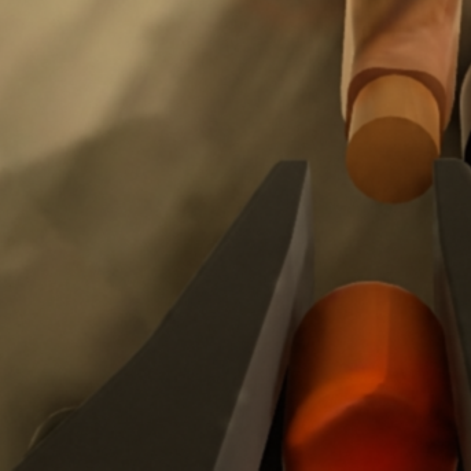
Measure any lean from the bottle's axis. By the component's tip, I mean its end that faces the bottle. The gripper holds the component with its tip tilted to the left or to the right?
The tip is tilted to the left.
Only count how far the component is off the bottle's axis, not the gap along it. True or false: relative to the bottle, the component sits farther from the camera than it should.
True
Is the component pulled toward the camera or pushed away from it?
pushed
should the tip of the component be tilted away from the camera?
no
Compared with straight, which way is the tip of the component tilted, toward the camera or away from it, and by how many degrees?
Away from the camera, 7.1°
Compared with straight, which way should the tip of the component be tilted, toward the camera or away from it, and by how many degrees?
Toward the camera, 7.1°
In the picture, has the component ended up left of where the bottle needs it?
Yes
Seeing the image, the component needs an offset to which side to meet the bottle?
The right
